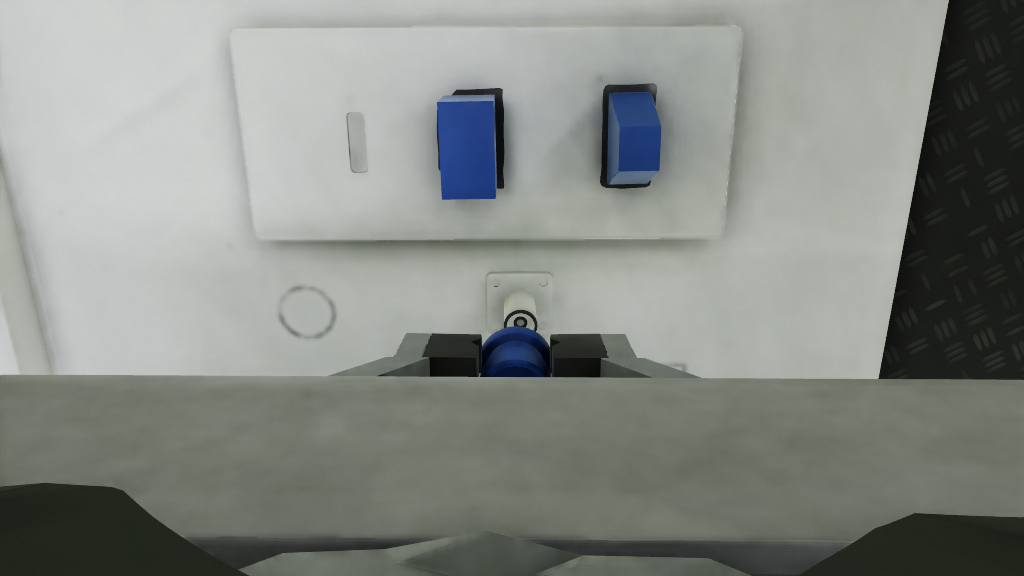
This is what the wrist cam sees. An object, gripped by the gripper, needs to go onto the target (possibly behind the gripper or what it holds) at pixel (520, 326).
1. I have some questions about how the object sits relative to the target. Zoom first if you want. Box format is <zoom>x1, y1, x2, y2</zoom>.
<zoom>390, 200, 590, 400</zoom>
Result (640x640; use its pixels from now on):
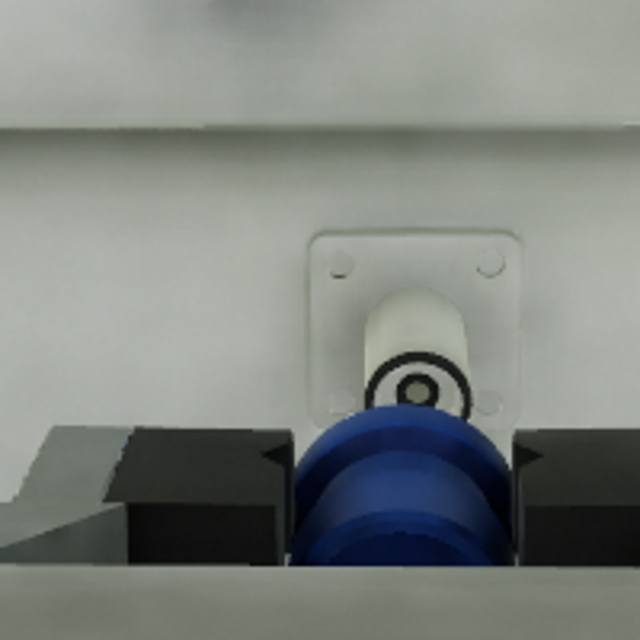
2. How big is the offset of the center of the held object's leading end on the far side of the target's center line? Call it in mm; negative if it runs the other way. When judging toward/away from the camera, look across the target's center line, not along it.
-6.6
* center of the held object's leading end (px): (403, 508)
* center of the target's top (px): (418, 404)
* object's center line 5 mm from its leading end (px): (402, 543)
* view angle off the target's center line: 23 deg
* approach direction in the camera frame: [-0.01, -0.34, 0.94]
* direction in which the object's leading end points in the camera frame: [0.01, -0.33, 0.94]
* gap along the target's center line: 32.6 mm
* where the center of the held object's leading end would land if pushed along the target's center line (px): (398, 325)
